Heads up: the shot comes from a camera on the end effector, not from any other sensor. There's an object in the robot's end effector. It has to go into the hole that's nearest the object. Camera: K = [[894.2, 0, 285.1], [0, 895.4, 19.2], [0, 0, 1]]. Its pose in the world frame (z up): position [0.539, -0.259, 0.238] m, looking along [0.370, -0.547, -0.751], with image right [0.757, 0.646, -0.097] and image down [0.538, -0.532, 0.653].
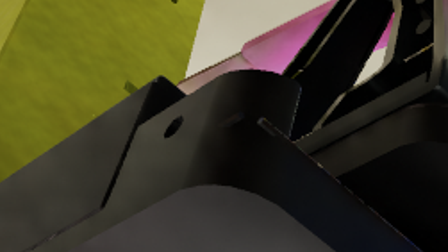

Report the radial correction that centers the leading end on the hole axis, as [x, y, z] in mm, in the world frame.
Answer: [-6.0, 1.0, -1.1]
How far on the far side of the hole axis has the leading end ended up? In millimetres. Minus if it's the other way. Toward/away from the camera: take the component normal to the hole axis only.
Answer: 2.3
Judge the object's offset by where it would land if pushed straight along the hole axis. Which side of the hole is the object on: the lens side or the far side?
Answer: the far side
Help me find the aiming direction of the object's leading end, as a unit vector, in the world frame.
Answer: [-0.09, -0.98, -0.20]
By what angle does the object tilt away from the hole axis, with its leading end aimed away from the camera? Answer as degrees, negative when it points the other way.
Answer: 12
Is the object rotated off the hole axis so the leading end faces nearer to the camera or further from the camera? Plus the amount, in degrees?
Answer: 12° further
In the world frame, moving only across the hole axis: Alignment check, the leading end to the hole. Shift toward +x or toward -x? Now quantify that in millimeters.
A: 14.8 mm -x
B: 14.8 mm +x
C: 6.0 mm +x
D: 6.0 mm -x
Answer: D
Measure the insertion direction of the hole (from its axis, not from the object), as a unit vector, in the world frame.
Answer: [-0.17, -0.99, 0.00]
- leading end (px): [193, 97]
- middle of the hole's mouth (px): [143, 98]
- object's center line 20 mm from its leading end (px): [244, 73]
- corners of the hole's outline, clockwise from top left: [126, 79], [162, 108], [159, 118], [123, 88]
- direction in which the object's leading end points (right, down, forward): [-0.68, 0.34, 0.65]
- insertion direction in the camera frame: [-0.76, 0.43, 0.48]
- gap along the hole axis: 12.1 mm
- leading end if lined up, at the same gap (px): [177, 79]
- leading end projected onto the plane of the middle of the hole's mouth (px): [159, 115]
